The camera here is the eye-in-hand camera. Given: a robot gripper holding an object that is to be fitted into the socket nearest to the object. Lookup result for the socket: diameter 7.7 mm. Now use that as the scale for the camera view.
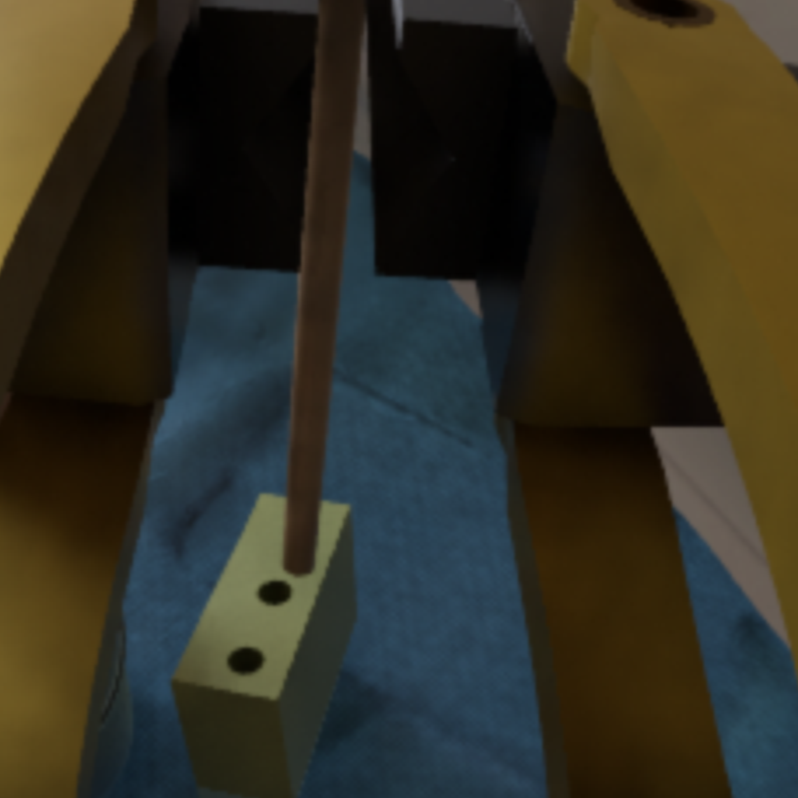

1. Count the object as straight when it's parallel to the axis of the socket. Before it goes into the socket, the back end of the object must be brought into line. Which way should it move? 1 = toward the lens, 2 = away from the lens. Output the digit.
2
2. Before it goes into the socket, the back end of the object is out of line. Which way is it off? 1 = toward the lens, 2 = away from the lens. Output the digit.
1
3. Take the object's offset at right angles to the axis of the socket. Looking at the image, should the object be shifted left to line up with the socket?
Yes
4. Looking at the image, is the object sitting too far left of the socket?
No
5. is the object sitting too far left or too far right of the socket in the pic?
too far right
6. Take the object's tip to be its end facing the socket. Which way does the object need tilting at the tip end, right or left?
Right
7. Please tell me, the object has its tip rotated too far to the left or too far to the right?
Too far to the left.
